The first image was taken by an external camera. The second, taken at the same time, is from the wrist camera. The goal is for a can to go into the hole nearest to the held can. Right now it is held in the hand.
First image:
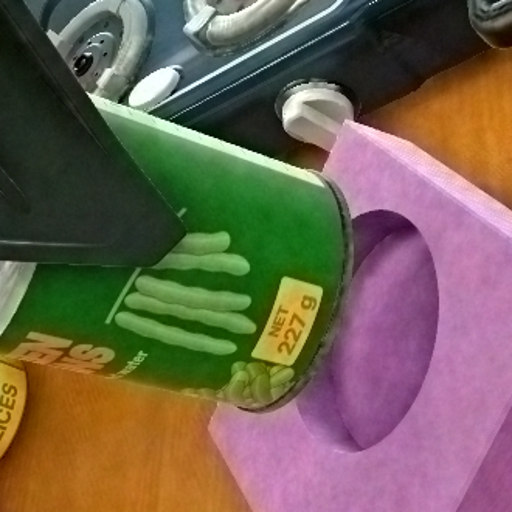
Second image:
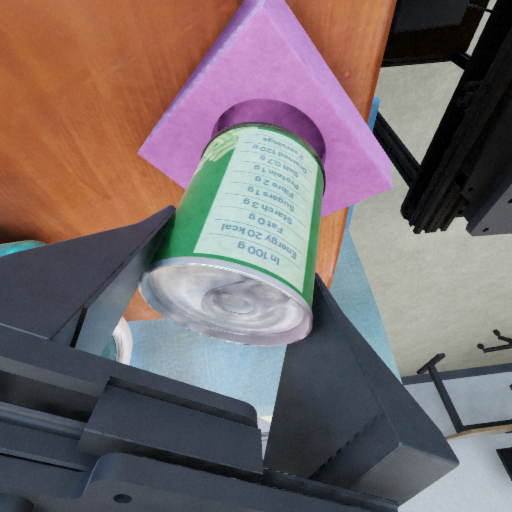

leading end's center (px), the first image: [281, 289]
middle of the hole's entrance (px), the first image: [357, 328]
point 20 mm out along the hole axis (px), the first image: [300, 315]
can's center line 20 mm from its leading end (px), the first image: [218, 271]
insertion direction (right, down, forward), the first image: [0.84, 0.24, 0.49]
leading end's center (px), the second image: [261, 181]
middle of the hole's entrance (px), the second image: [266, 156]
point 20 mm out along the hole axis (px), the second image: [260, 178]
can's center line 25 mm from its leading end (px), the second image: [252, 213]
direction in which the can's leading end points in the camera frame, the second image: [0.20, -0.80, 0.56]
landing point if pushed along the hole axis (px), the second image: [270, 149]
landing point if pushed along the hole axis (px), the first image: [360, 308]
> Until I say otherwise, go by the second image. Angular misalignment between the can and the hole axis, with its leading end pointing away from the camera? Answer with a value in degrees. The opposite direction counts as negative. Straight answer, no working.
2
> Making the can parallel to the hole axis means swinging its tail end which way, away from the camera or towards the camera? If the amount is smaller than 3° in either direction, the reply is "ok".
ok
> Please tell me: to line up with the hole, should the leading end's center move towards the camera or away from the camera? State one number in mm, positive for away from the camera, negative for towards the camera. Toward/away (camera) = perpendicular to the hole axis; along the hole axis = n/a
5.6
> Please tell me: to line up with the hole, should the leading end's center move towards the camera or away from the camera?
away
